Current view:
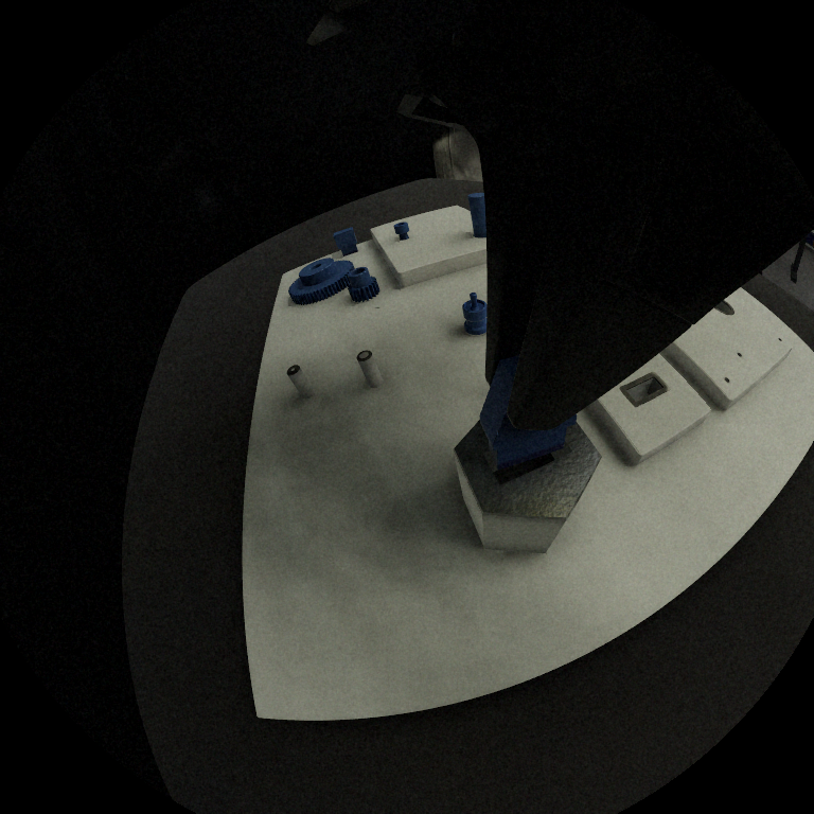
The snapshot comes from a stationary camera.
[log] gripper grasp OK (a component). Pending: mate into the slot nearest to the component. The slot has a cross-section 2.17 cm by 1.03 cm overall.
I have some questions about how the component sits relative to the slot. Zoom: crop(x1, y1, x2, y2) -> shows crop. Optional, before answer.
crop(440, 350, 630, 540)
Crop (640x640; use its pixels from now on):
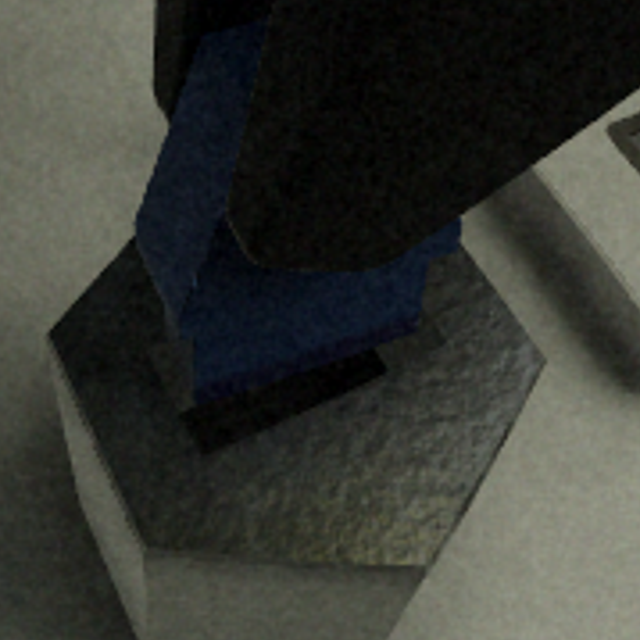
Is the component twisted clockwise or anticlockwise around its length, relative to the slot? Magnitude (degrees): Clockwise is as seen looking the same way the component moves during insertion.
clockwise, 5°
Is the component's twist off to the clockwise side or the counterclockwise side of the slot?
clockwise
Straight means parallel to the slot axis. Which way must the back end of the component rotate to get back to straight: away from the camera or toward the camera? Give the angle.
Toward the camera, 8°
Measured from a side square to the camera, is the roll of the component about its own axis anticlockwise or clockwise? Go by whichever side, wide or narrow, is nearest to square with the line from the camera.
anticlockwise
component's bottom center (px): (293, 337)
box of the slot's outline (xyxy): [145, 248, 447, 457]
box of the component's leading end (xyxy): [166, 274, 417, 406]
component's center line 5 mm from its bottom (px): (295, 292)
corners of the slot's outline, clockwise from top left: (145, 349), (381, 248), (447, 343), (200, 457)
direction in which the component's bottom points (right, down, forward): [0.23, 0.75, 0.62]
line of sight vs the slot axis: 32°
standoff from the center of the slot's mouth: 1.7 mm
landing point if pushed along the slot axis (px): (291, 349)
